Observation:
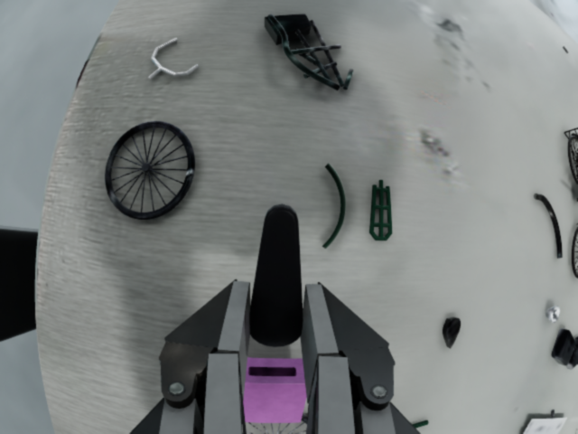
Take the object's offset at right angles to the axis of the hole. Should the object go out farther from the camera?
Yes
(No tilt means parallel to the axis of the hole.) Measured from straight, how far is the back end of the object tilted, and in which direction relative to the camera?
4°, toward the camera
